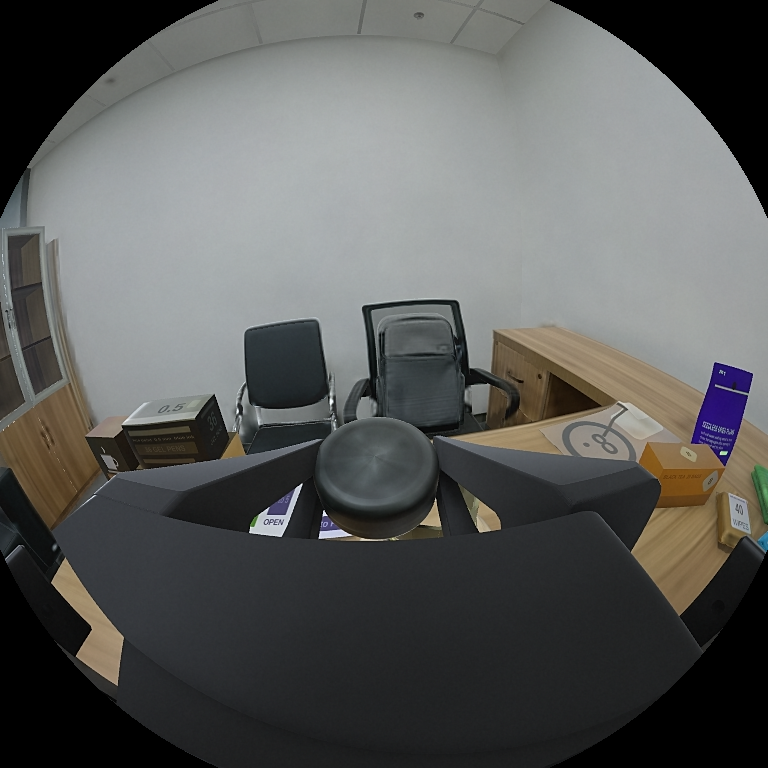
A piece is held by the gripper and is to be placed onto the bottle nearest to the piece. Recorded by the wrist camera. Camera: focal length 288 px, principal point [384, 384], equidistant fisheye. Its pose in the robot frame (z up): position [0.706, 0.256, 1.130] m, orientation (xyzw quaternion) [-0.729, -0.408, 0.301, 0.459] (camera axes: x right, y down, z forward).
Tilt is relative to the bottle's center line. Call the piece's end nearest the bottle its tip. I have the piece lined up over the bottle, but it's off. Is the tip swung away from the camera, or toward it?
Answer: Away from the camera.

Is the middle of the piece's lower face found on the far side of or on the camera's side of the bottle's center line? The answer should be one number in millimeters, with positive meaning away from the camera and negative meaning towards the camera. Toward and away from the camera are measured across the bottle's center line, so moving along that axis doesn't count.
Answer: -2.5

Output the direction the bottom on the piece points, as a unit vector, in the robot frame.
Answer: [-0.20, 0.08, -0.98]

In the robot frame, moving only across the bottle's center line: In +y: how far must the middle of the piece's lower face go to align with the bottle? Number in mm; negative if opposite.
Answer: 18.7

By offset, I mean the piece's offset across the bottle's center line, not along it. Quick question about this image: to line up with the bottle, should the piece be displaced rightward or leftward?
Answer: It should be displaced rightward.

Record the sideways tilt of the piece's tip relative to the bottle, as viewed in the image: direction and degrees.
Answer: Left, 2°

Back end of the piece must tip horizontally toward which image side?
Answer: Left

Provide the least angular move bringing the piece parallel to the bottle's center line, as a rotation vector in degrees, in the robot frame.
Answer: [-5, -12, 0]

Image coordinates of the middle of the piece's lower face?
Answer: [377, 487]

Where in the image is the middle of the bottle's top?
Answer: [433, 493]

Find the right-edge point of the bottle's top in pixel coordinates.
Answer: [479, 489]

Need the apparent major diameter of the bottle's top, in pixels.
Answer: 93

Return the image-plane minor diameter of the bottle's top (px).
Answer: 66

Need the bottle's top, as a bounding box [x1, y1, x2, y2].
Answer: [386, 463, 479, 529]

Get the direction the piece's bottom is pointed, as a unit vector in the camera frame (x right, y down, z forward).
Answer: [0.04, 0.81, 0.59]

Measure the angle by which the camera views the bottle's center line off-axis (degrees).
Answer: 45

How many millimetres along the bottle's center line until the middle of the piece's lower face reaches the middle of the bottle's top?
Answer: 6.3 mm

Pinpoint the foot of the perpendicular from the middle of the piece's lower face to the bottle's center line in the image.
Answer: [434, 481]

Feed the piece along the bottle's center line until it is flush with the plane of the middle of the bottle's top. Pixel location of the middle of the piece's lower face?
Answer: [379, 499]
